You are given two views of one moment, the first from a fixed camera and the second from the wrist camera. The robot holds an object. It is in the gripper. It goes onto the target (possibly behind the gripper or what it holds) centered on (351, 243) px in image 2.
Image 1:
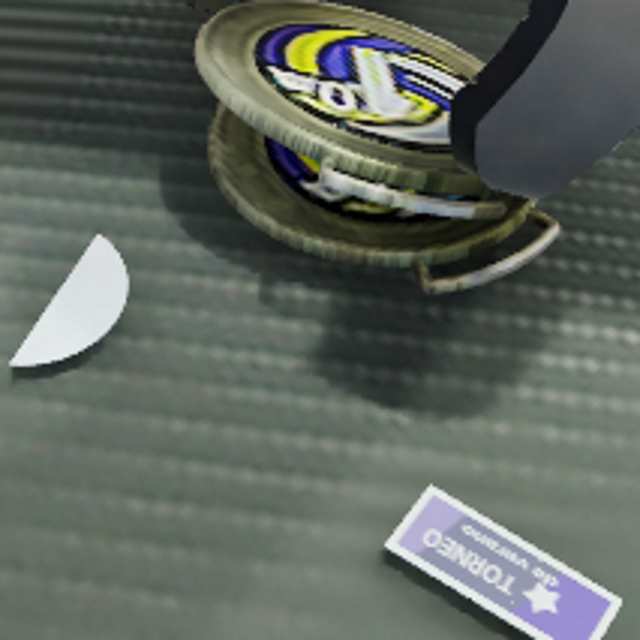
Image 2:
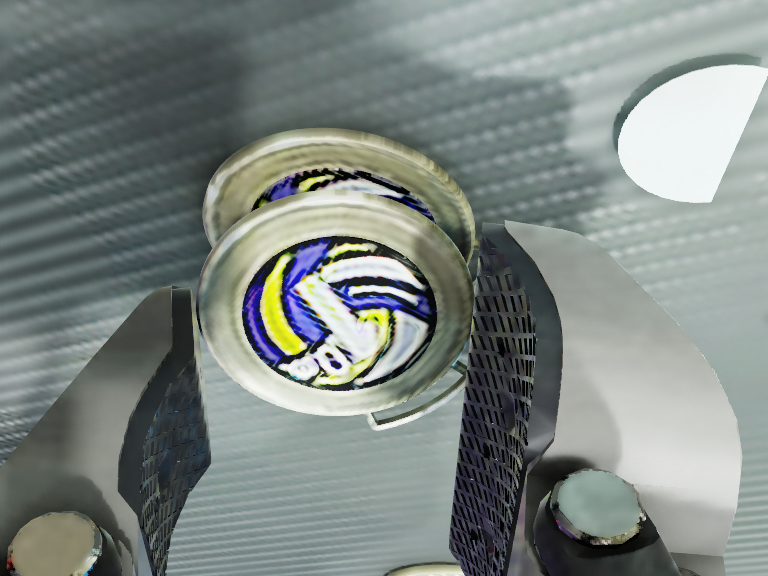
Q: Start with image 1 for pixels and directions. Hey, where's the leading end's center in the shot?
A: (374, 103)

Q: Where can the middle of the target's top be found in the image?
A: (389, 146)

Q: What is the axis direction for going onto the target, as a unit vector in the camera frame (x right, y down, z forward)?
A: [0.04, 0.65, 0.76]

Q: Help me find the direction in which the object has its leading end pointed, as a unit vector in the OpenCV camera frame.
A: [-0.21, 0.75, 0.62]

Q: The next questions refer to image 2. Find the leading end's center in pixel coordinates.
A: (345, 317)

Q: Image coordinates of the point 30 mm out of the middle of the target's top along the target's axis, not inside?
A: (327, 423)

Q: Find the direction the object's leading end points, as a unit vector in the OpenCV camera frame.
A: [-0.03, -0.59, 0.81]

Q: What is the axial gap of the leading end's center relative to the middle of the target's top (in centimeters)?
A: 0.96

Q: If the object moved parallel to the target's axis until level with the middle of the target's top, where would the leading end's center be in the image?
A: (352, 266)

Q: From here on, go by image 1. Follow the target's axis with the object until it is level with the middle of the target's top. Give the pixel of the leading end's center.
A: (367, 171)

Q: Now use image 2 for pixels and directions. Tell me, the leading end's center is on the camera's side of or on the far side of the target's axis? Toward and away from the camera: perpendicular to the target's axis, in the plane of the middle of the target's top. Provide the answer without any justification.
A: far side

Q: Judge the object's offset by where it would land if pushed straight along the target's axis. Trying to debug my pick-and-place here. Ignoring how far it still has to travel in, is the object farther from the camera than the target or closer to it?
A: Farther

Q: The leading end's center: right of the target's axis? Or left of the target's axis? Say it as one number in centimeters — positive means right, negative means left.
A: +0.05

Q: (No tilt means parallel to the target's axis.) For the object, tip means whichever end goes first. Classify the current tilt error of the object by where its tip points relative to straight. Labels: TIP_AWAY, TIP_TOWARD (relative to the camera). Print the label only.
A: TIP_AWAY

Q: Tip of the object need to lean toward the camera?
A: Yes

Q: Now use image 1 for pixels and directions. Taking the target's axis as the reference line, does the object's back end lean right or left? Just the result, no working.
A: right

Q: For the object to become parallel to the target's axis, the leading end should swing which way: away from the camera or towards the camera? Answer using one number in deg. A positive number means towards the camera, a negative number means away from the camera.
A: -12.4

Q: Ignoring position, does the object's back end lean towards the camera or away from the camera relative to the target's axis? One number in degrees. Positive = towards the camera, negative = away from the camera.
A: -12.4
